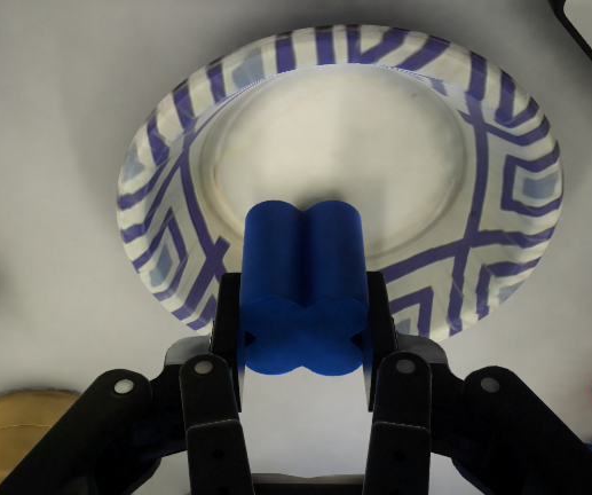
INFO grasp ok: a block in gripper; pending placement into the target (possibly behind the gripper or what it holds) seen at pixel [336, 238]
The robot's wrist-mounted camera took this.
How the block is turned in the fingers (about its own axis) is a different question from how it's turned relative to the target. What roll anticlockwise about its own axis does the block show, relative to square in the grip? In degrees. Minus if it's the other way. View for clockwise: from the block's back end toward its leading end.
0

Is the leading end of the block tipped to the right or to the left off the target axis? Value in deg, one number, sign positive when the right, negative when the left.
1

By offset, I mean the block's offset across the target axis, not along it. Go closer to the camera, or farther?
Farther.

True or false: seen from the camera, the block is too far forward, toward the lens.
True

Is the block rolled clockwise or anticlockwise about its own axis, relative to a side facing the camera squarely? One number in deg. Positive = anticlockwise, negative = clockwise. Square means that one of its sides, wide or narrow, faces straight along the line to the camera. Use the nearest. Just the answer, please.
-2

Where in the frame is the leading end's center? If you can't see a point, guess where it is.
[302, 242]

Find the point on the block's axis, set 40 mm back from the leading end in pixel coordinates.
[304, 340]

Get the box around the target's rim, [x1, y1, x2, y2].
[144, 64, 535, 355]

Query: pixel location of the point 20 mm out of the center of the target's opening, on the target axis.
[340, 280]

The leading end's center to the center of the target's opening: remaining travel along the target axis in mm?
11 mm

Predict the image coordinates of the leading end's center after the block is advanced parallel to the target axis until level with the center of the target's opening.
[301, 219]

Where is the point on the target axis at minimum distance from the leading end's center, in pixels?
[338, 261]

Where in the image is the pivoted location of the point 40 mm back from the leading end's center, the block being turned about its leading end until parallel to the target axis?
[306, 339]
